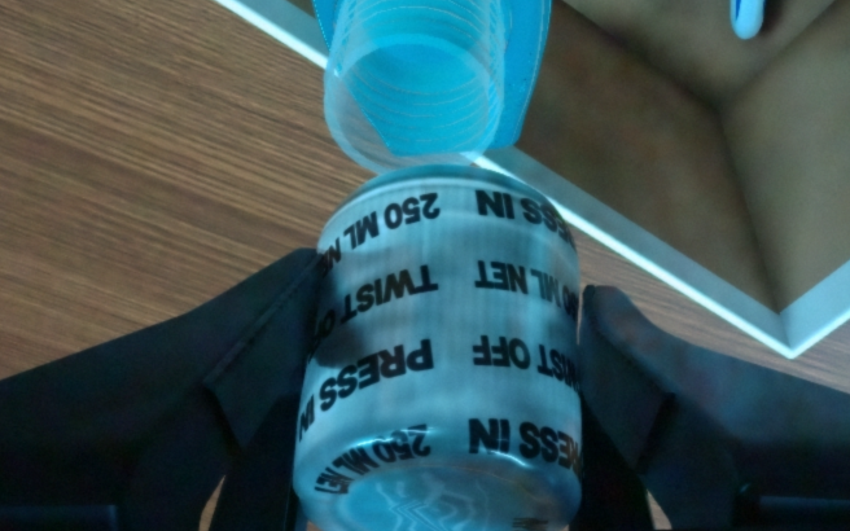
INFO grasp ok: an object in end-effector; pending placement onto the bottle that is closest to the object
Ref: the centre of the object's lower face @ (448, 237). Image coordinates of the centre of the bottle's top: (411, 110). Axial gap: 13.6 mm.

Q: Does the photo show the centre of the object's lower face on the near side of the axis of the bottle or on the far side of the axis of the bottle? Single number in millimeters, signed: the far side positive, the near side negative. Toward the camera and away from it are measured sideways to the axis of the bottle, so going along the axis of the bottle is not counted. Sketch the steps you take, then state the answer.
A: Leading end at (448, 237), bottle at (411, 110)
Gap along the axis ≈ 13.6 mm
Pushed straight on, it lands at (451, 174)
Its miss has a component of 60.8 px to the far side
Scale that way ≈ 6.03 px/mm
Offset = 60.8 / 6.03 = 10.1 mm
Final answer: 10.1
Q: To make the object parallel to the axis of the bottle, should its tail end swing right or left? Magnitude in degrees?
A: 1 degree left
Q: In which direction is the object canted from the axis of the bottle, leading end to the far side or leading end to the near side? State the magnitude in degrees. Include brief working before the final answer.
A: Leading end at (448, 237)
30 mm back along its center line: (439, 455)
If it were straight, that would be at (438, 418)
The difference has a component of 43.2 px to the far side
At about 6.2 px/mm, that's 43.2 / 6.2 = 7.0 mm
Its tail end leans asin(7.0 / 30) = 13° that way, so its leading end points to the near side
Final answer: 13 degrees to the near side
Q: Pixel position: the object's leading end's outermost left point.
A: (325, 229)
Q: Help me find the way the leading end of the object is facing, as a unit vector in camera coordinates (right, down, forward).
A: [0.03, -0.74, 0.67]
